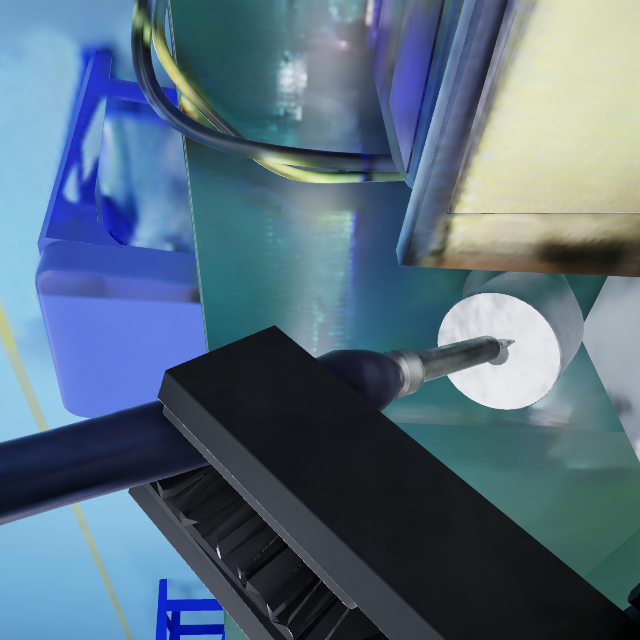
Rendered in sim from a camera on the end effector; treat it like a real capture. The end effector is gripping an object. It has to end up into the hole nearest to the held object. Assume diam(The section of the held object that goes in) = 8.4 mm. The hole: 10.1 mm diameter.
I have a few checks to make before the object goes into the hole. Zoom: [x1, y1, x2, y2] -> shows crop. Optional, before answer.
[450, 280, 580, 410]
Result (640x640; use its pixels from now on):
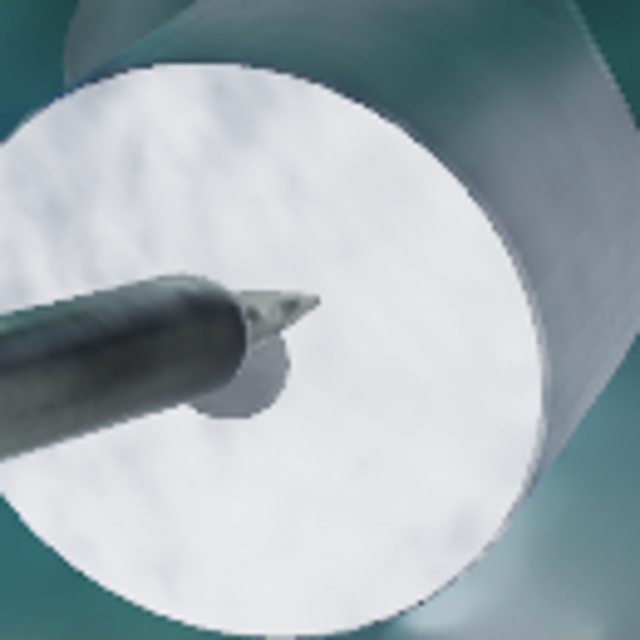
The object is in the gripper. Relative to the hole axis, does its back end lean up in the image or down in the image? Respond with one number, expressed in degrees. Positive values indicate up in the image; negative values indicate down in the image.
7
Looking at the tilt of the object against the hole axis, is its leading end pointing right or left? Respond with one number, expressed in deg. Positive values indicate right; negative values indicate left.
12
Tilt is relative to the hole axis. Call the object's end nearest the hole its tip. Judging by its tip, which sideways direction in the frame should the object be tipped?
Left
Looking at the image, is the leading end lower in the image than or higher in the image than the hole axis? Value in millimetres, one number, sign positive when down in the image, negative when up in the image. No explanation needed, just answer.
-8.9
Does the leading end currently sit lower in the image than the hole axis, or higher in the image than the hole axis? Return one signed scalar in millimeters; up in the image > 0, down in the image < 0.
8.9
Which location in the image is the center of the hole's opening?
(221,356)
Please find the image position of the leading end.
(314,300)
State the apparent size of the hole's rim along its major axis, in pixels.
141 px
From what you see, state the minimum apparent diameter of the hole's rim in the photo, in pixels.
121 px
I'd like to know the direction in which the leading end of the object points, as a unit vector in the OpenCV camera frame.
[0.73, -0.11, 0.68]
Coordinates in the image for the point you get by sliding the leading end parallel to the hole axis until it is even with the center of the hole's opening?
(347,268)
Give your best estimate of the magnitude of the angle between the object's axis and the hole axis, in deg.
14°
